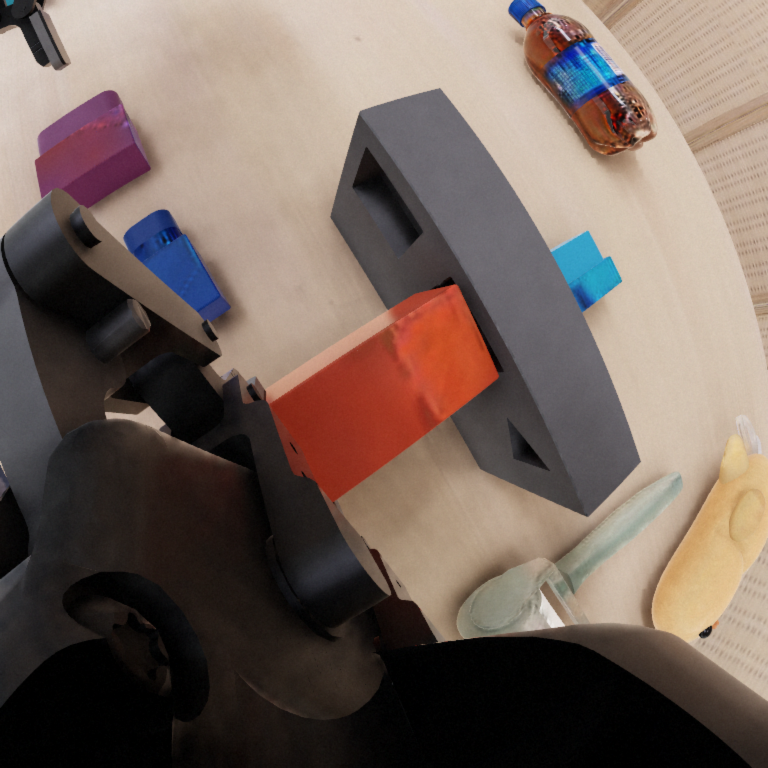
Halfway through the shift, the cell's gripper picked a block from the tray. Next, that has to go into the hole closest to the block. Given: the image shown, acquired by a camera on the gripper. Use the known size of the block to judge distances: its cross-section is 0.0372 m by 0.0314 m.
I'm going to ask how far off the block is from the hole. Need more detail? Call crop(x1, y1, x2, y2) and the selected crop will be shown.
crop(280, 230, 600, 550)
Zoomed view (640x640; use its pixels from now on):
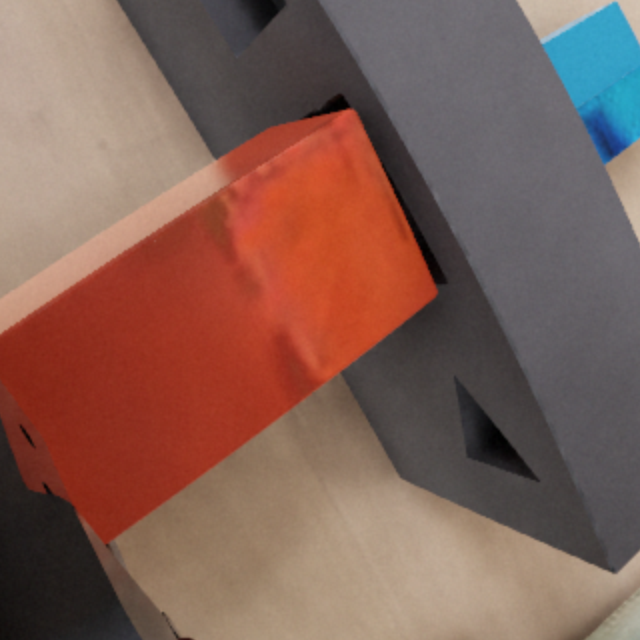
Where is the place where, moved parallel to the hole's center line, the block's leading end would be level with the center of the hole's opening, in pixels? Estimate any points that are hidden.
x=363, y=197
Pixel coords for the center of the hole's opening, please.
x=358, y=200
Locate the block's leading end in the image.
x=354, y=203
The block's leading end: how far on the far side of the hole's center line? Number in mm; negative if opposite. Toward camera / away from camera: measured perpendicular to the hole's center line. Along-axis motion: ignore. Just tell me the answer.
-2.6
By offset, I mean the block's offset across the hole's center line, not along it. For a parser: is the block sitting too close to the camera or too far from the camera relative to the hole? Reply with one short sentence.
It is too close to the camera.
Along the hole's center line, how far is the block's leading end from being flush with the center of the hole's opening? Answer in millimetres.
2.3 mm
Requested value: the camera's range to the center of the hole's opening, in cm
15.2 cm
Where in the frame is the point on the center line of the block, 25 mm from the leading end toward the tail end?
x=251, y=273
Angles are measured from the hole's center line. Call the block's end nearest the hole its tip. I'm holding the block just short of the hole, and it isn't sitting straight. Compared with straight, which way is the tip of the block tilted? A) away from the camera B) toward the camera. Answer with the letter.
A
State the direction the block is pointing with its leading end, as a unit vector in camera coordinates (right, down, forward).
[0.80, -0.55, 0.25]
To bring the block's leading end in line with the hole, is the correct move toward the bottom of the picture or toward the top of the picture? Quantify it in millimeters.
0.1 mm down
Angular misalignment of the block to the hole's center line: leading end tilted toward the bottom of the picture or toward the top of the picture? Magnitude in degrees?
2° up
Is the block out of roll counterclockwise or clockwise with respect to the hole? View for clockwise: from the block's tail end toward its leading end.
Clockwise
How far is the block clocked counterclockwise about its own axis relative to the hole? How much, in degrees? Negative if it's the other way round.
-9
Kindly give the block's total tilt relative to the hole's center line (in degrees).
4
